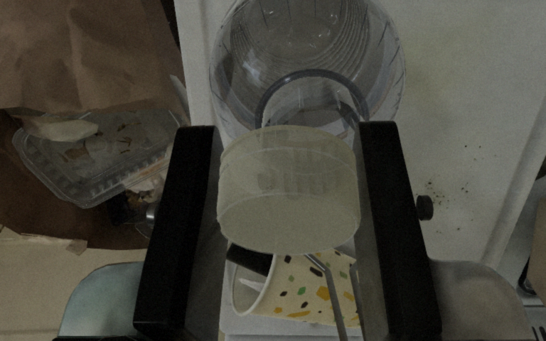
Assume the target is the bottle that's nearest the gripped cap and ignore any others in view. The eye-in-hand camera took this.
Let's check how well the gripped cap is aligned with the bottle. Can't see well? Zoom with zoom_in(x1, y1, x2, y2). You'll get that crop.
zoom_in(140, 50, 430, 340)
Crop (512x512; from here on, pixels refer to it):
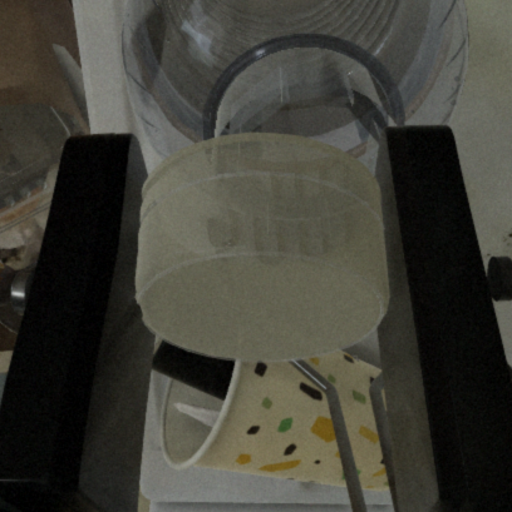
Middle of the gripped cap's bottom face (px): (260, 211)
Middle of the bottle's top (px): (307, 171)
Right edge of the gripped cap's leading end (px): (382, 207)
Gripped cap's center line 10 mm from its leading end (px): (259, 288)
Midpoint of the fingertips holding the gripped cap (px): (260, 179)
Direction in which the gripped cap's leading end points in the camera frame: [0.03, -0.82, 0.57]
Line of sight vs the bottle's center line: 29°
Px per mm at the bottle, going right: 7.9
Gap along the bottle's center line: 9.5 mm
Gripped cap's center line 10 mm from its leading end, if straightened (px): (261, 263)
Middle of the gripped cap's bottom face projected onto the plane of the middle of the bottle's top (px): (260, 171)

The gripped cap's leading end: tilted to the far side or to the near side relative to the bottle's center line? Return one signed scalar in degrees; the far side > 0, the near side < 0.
-23

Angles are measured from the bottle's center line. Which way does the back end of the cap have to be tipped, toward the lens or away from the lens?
Toward the lens

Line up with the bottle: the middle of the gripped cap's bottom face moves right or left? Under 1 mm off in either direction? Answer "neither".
Right

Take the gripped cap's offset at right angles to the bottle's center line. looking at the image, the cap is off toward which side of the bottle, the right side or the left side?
the left side

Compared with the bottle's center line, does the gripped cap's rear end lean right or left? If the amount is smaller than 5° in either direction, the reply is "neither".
neither

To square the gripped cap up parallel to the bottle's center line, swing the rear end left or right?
Right
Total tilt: 23°
